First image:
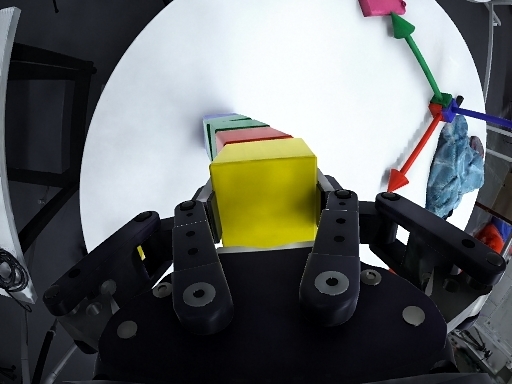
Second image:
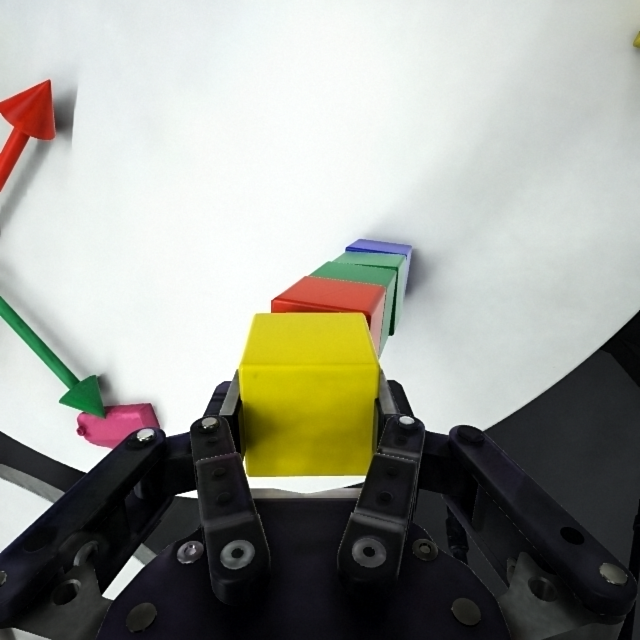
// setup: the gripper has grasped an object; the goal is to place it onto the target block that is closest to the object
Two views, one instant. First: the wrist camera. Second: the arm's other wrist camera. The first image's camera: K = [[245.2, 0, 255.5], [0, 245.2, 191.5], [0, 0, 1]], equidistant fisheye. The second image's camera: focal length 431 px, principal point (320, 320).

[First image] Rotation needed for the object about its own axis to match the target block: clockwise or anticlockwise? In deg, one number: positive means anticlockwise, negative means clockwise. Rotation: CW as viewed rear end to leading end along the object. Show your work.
Across its leading end, its midline runs from (229, 180) to (304, 174)
Matched to the target block, that would run from (229, 178) to (304, 175)
So it's rolled about 3° anticlockwise
Final answer: -3
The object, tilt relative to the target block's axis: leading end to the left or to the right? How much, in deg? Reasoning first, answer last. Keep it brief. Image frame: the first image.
Leading end at (266, 177)
50 mm back along its center line: (268, 211)
If it were straight, that would be at (298, 210)
The difference has a component of 29.1 px to the left
At about 1.95 px/mm, that's 29.1 / 1.95 = 14.9 mm
Its rear end leans asin(14.9 / 50) = 17° that way, so its leading end points to the right
Final answer: right, 17°
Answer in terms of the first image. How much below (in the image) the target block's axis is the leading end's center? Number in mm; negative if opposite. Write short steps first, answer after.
Leading end at (266, 177), target block at (261, 173)
Gap along the axis ≈ 9.1 mm
Pushed straight on, it lands at (262, 172)
Its miss has a component of 0.3 px toward the top of the picture
Scale that way ≈ 1.36 px/mm
Offset = 0.3 / 1.36 = 0.2 mm
Final answer: -0.2
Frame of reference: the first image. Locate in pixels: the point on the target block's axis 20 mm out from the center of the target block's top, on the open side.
(271, 183)
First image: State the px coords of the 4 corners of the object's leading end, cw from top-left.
(224, 144), (302, 137), (305, 207), (234, 213)
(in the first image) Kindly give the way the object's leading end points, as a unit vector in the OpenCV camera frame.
[0.03, -0.38, 0.92]
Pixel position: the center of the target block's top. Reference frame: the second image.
(316, 353)
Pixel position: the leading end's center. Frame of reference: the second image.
(309, 361)
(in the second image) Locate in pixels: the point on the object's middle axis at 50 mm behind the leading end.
(307, 424)
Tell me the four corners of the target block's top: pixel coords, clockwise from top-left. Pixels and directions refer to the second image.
(269, 299), (371, 314), (361, 407), (268, 388)
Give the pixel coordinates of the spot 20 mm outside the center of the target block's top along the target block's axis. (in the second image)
(303, 371)
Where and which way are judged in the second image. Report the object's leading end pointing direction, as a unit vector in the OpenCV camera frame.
[-0.01, -0.37, 0.93]
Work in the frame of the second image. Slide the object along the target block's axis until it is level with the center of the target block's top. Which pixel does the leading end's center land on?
(315, 353)
